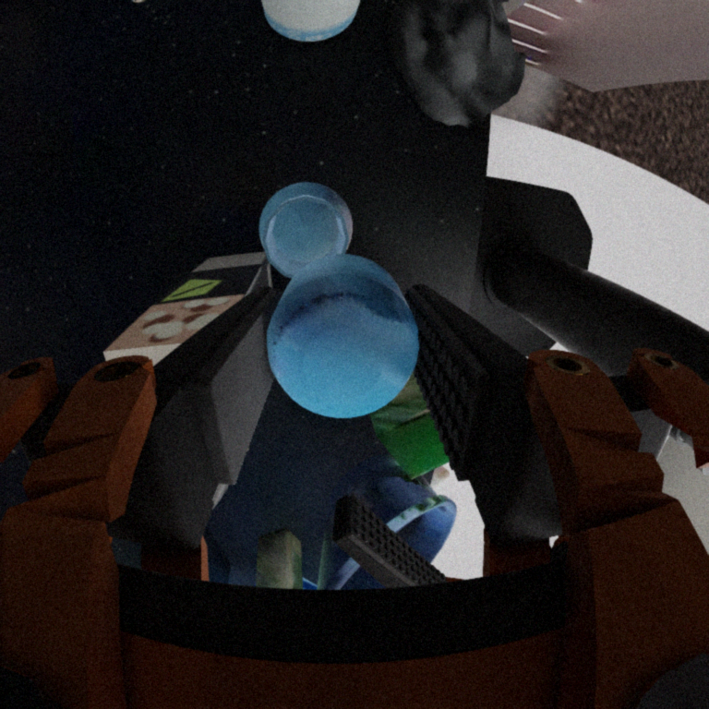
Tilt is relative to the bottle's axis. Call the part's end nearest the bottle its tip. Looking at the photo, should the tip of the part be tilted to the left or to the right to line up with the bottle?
To the left.
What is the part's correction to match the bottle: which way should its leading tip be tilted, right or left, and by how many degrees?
Left, 5.5 degrees
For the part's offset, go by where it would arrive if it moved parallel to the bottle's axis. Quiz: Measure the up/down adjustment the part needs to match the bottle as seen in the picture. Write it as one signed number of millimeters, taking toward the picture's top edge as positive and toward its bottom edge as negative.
+19.3 mm
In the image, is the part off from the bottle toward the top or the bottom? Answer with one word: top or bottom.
bottom
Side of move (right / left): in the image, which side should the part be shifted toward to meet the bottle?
Left
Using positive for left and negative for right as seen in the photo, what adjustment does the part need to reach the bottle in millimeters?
+10.6 mm
